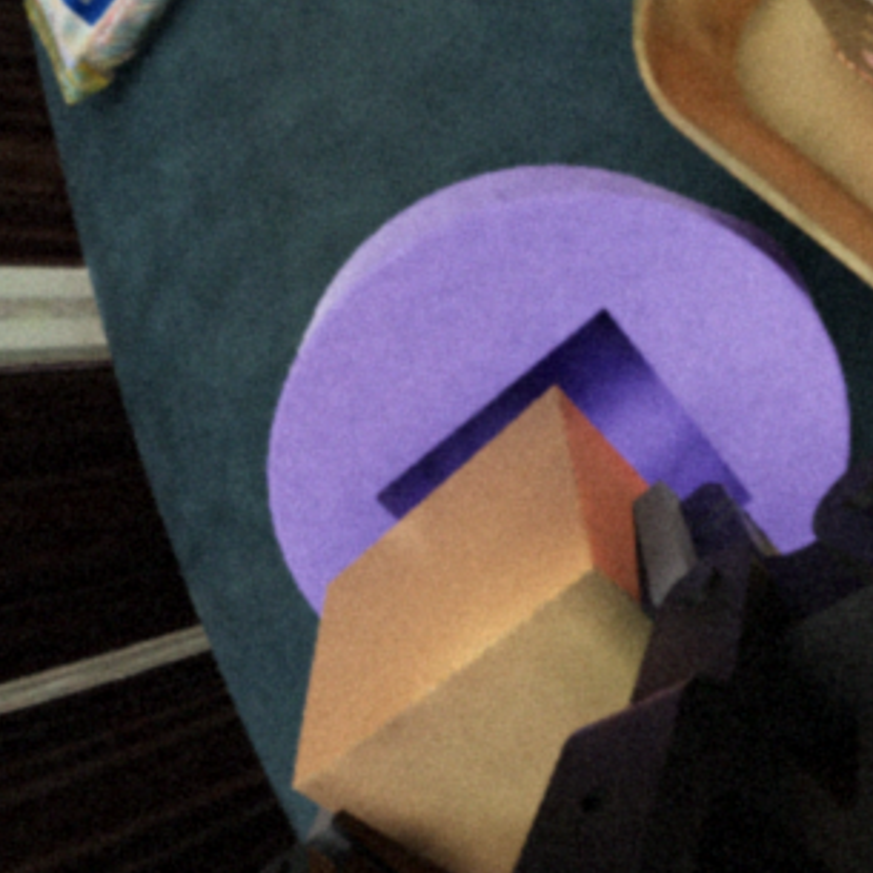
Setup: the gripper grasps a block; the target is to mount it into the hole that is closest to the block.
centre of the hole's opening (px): [572, 497]
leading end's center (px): [534, 579]
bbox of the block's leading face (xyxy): [324, 383, 734, 730]
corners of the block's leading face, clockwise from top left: [324, 583], [554, 383], [734, 568], [518, 730]
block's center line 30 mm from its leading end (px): [556, 693]
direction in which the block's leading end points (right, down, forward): [-0.08, -0.34, 0.94]
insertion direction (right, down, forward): [-0.09, -0.37, 0.92]
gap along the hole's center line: 22.8 mm
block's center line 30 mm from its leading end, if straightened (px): [557, 697]
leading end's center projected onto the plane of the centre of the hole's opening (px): [521, 512]
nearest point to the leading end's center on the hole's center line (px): [592, 562]
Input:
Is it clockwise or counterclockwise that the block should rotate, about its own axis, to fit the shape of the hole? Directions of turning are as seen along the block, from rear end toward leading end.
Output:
clockwise
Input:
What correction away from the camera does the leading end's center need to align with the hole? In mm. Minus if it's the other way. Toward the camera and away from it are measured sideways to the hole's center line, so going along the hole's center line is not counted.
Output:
-0.5
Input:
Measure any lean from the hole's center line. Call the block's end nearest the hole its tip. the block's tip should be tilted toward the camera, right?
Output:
yes
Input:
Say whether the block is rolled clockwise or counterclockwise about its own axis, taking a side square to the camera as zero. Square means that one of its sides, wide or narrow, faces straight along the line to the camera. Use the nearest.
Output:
counterclockwise
